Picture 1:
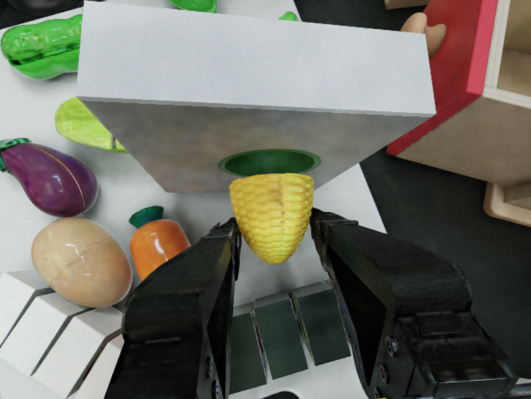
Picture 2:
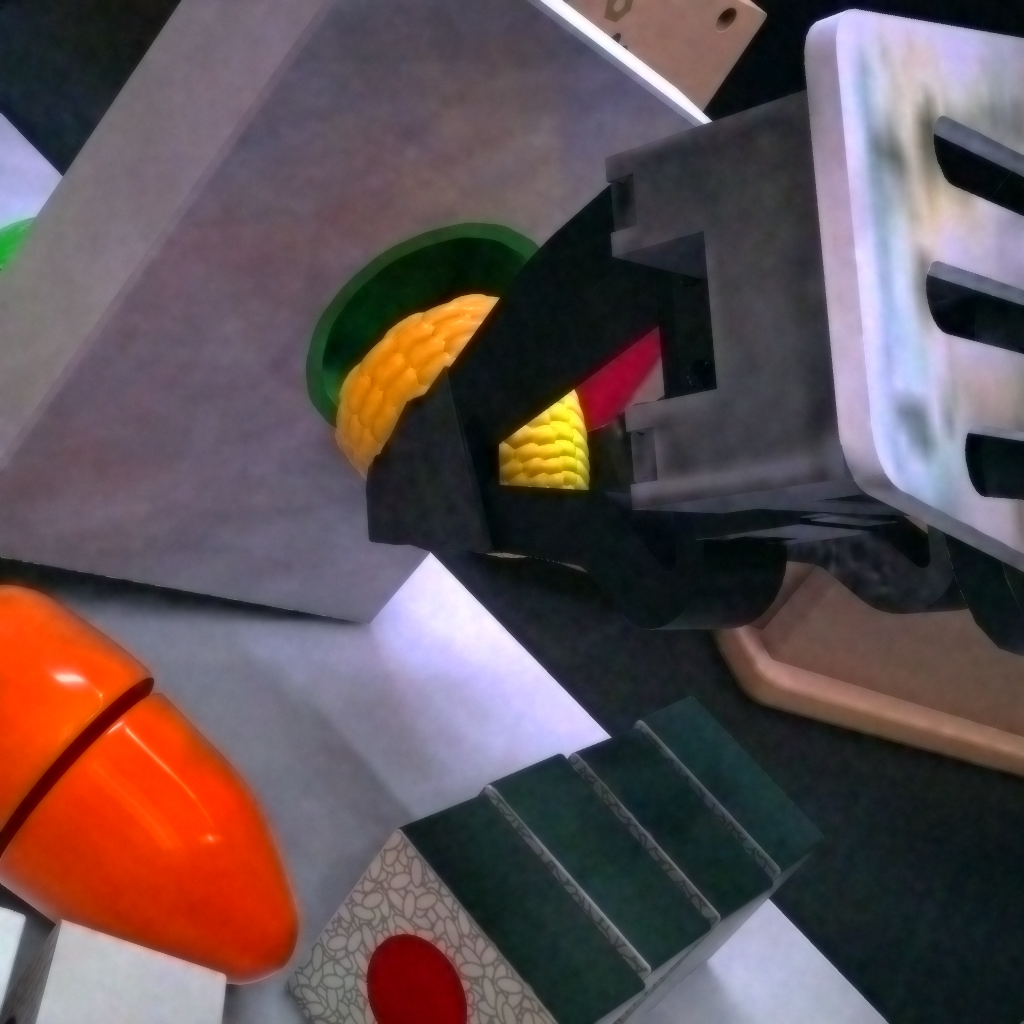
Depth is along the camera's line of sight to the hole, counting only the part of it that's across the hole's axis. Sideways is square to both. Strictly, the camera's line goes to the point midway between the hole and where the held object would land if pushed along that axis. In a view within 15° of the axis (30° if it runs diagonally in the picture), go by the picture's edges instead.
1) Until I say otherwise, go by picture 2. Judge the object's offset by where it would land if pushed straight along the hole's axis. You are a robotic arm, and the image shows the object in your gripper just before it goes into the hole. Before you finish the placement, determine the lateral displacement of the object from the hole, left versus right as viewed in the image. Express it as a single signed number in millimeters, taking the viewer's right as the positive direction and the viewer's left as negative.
-4 mm

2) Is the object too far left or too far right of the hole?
left

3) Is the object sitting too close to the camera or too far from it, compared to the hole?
Too far

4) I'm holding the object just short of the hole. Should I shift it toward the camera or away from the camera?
I should shift it toward the camera.
